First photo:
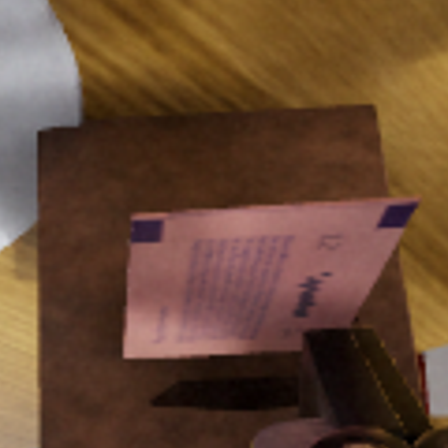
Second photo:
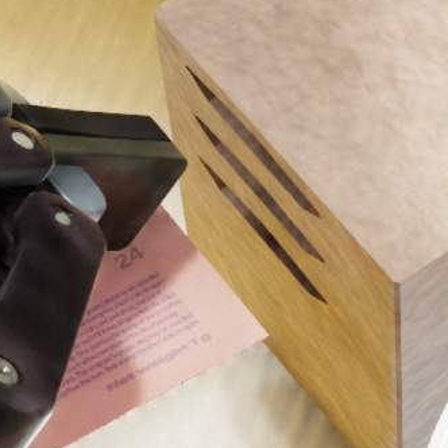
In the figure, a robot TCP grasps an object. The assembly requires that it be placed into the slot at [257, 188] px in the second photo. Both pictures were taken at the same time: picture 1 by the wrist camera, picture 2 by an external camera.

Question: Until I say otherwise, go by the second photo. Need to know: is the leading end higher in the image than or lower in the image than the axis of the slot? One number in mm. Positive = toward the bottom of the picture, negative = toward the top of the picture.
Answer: 6
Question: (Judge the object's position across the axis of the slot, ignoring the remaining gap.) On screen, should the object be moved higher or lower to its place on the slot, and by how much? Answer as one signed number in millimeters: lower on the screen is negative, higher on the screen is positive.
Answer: +6 mm
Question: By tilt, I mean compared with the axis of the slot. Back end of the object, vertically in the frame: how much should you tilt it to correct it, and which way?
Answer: 4°, down
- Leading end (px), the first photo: (230,353)
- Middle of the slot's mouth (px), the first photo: (258,393)
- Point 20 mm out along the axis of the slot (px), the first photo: (269,353)
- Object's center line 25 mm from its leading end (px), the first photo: (245,306)
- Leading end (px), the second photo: (209,262)
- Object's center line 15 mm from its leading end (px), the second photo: (135,303)
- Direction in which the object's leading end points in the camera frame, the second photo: [0.84, -0.45, 0.29]
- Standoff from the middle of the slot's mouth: 14 mm
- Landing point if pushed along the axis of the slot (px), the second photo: (277,217)
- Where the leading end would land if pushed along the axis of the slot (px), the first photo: (225,382)
